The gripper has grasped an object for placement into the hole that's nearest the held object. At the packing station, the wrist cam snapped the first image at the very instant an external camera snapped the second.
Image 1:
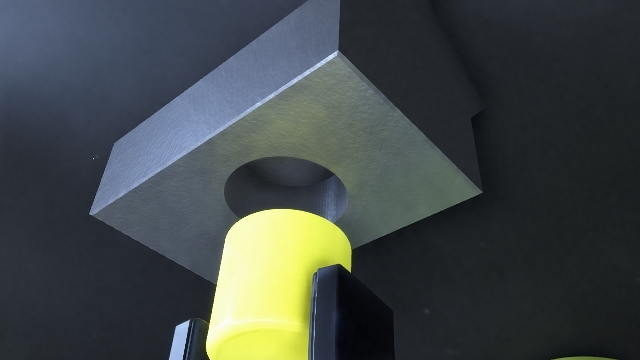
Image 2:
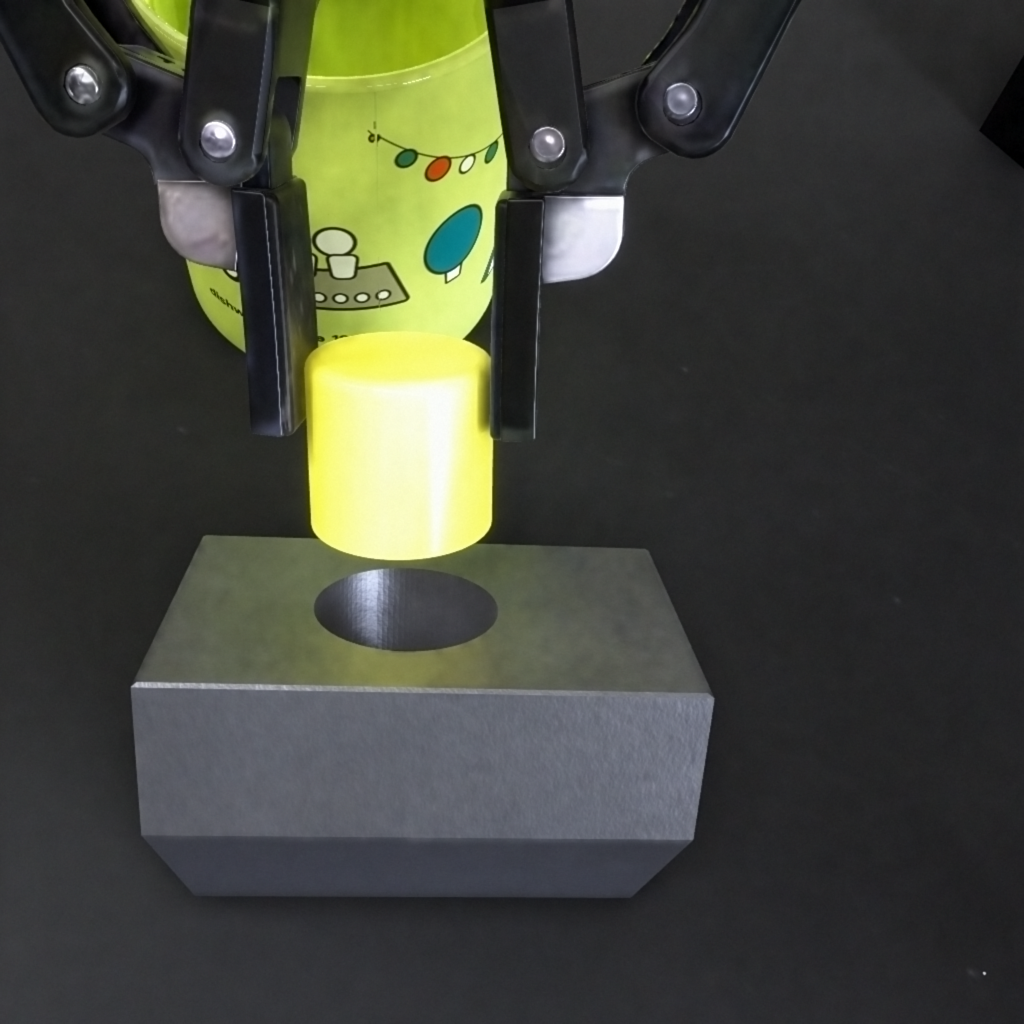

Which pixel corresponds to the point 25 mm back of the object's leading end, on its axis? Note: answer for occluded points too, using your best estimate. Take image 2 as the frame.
(399, 380)
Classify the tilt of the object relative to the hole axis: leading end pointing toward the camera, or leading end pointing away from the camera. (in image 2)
Away
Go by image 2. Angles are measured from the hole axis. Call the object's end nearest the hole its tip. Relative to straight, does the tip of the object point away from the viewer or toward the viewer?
away
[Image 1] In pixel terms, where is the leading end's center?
(288, 250)
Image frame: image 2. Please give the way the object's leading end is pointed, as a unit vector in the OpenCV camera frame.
[-0.03, 0.91, 0.42]
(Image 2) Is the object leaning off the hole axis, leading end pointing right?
Yes
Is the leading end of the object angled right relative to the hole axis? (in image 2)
Yes
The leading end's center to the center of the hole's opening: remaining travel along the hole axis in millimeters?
16.1 mm
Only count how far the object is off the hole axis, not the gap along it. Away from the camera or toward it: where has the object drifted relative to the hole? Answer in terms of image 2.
Away from it
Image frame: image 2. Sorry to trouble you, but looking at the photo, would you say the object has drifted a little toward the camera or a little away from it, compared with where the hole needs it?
away
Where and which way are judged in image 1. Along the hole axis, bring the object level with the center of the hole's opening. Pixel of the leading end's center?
(292, 198)
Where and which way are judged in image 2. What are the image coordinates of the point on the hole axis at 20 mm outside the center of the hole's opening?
(410, 501)
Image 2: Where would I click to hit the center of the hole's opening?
(406, 606)
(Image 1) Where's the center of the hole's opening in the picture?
(286, 198)
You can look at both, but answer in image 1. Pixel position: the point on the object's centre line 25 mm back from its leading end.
(278, 342)
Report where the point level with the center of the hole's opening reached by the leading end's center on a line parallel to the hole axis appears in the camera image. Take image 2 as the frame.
(399, 603)
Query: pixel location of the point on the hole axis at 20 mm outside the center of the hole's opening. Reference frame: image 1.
(279, 263)
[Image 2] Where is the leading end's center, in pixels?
(402, 519)
